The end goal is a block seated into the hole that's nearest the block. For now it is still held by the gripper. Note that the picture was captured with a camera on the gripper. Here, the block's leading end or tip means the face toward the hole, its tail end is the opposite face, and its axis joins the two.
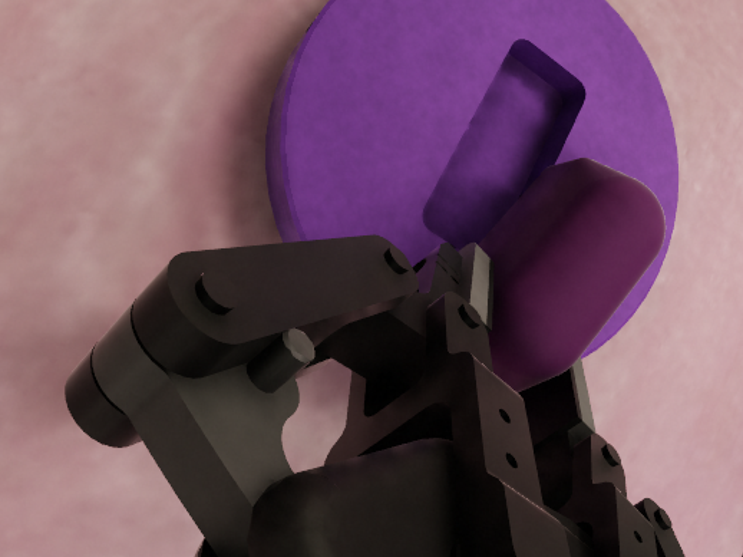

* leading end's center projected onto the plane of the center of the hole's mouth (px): (511, 274)
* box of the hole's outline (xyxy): [416, 32, 590, 276]
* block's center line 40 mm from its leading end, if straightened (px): (604, 271)
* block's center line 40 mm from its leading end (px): (597, 273)
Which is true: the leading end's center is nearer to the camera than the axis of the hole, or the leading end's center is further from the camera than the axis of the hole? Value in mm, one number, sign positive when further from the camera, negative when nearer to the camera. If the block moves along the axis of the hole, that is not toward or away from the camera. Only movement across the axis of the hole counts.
-7
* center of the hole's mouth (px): (510, 149)
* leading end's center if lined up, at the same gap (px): (514, 148)
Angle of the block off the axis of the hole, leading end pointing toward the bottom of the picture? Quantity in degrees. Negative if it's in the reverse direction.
0
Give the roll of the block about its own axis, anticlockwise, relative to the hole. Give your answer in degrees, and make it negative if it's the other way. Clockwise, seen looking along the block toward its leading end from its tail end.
-14
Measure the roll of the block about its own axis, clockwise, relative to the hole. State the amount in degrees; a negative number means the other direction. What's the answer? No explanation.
+14
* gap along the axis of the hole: 2 mm
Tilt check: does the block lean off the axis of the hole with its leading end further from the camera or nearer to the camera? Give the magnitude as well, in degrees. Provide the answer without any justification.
further, 3°
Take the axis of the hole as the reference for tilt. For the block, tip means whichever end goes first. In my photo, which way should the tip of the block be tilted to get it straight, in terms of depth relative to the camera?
Toward the camera
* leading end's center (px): (515, 274)
